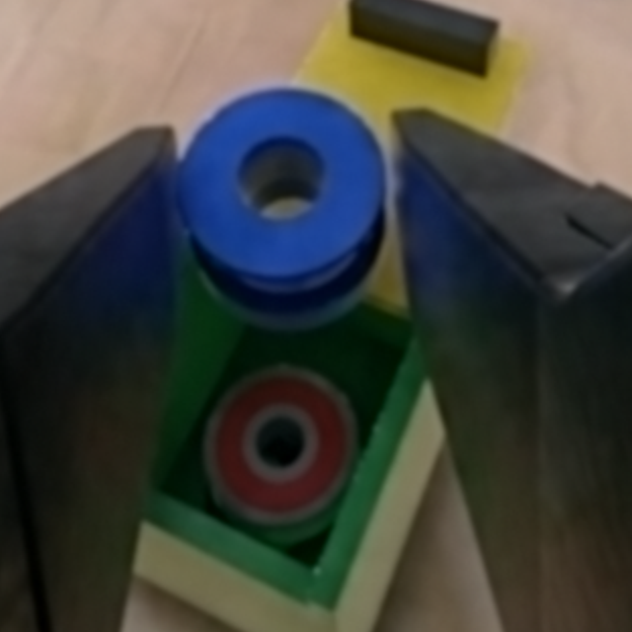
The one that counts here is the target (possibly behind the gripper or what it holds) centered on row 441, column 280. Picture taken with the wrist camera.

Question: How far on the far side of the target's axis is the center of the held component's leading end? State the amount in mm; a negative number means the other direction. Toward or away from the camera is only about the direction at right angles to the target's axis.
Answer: 9
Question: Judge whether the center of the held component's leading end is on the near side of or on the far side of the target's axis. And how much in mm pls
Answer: 9 mm to the far side
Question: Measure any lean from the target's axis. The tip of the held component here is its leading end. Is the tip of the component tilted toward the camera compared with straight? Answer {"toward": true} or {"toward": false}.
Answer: {"toward": false}
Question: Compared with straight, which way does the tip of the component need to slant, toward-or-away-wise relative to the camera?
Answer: Toward the camera
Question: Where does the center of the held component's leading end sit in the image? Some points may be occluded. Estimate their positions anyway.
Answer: (291, 236)
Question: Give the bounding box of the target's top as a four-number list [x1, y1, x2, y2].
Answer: [201, 364, 359, 527]
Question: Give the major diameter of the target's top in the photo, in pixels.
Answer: 165
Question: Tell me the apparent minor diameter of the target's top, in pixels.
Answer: 155
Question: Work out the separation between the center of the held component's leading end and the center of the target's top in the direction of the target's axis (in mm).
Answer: 31
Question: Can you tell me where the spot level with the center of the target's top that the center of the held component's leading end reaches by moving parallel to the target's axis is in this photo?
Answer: (311, 363)
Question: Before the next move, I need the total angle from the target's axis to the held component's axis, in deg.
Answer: 7
